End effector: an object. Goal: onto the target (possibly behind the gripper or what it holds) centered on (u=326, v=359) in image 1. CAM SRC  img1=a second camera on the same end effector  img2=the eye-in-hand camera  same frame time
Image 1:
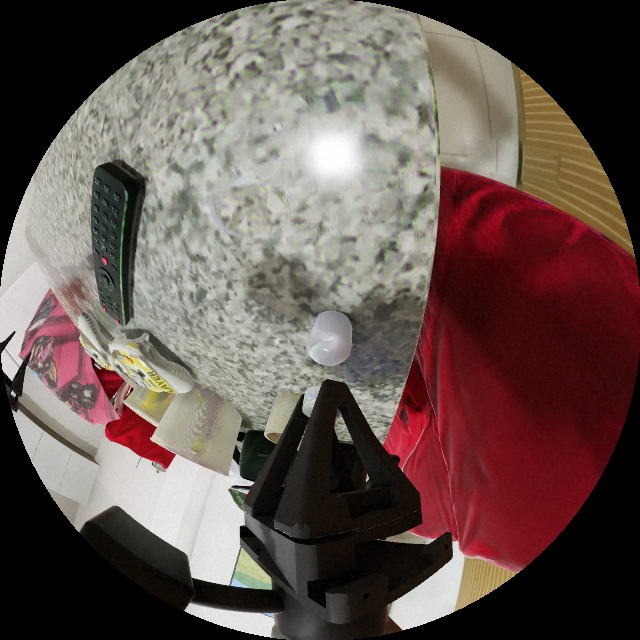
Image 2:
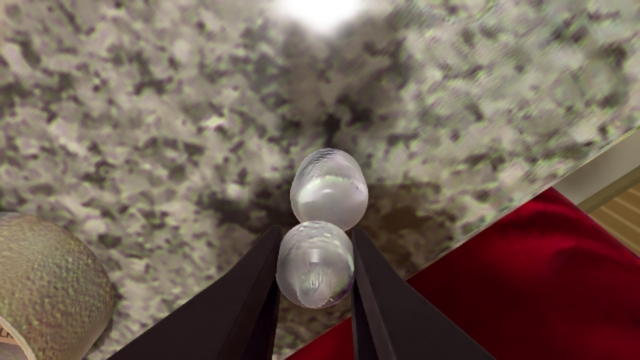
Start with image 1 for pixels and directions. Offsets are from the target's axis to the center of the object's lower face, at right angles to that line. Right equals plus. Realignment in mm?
-3 mm
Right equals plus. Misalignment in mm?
3 mm
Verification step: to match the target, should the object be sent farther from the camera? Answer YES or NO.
NO
